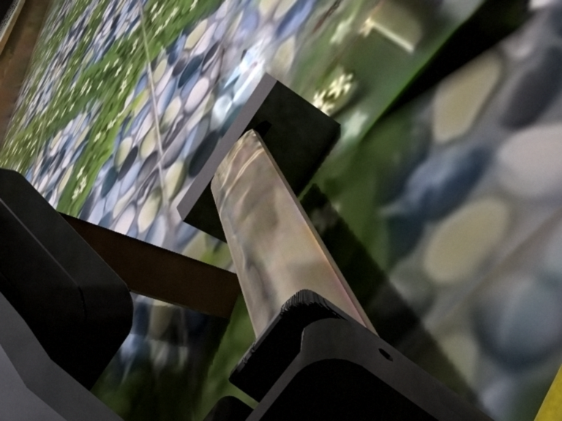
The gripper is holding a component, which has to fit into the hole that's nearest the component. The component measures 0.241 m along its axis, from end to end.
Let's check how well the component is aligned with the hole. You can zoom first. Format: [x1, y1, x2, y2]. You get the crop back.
[150, 80, 380, 310]
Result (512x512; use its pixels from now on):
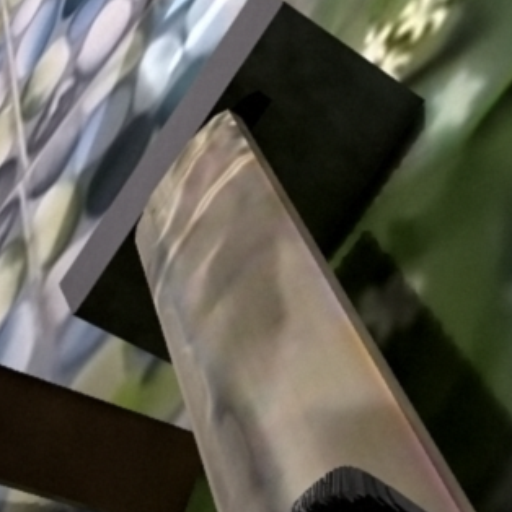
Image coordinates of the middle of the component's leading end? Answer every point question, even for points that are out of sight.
x=182, y=176
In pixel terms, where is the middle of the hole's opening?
x=212, y=160
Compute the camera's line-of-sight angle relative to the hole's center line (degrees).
25
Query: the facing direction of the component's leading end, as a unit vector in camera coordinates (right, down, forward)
[-0.21, -0.41, 0.89]
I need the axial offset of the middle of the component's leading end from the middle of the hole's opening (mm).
4.1
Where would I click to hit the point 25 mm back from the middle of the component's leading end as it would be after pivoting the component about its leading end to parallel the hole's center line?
x=206, y=207
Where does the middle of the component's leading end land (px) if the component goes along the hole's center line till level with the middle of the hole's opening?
x=178, y=171
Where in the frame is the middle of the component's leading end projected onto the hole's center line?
x=216, y=164
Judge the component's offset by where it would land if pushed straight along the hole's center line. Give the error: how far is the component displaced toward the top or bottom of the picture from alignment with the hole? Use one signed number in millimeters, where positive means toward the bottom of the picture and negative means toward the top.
+2.2 mm
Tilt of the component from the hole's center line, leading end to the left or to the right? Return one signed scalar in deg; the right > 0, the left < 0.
7
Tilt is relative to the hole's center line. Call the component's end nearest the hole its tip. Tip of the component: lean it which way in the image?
Left
